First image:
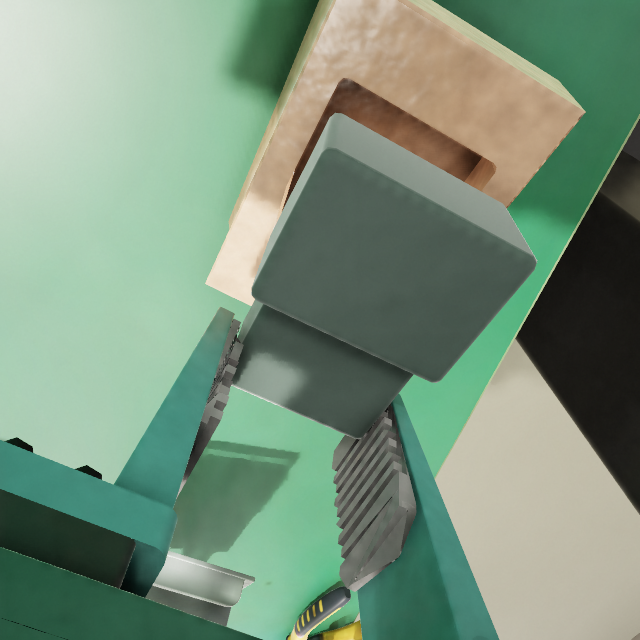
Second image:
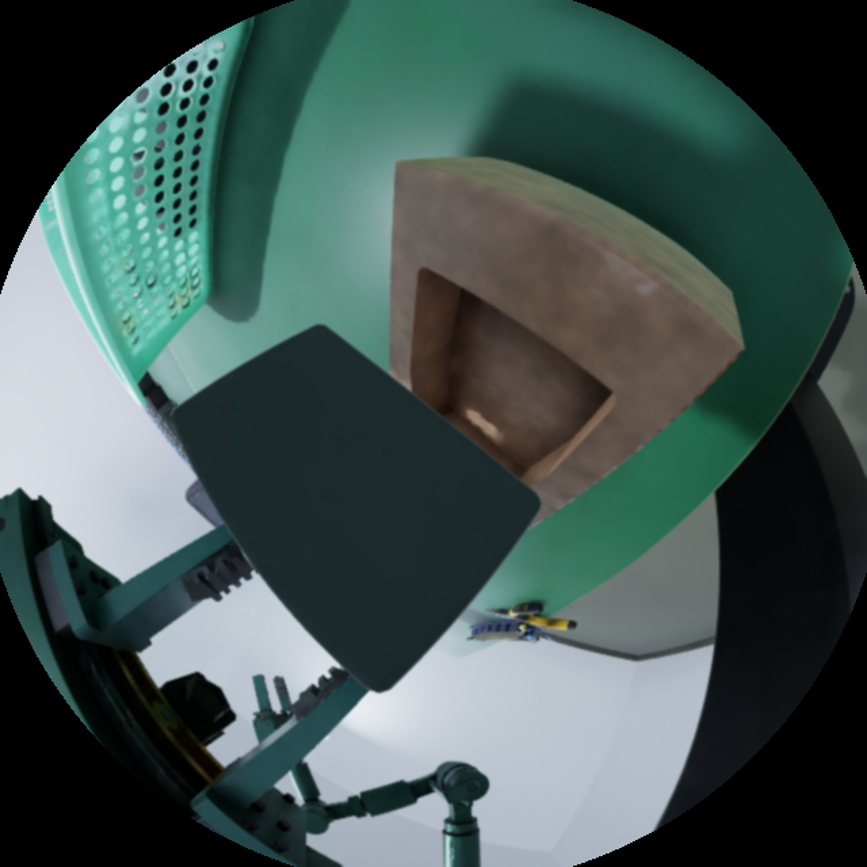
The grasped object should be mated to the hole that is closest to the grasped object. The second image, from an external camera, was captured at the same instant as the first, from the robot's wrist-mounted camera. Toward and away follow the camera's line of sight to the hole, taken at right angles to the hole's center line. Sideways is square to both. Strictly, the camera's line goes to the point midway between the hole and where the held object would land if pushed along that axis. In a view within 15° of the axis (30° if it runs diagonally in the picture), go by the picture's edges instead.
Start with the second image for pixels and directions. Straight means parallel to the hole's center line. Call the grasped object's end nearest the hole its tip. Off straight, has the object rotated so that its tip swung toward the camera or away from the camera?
Away from the camera

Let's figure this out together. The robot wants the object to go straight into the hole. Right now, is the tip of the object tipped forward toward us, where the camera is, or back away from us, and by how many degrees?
Back away from us, 6 degrees.

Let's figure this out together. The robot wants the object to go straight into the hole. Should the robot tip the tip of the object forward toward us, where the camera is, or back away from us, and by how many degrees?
Forward toward us, 6 degrees.

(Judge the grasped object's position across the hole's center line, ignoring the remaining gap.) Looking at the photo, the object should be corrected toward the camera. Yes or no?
No
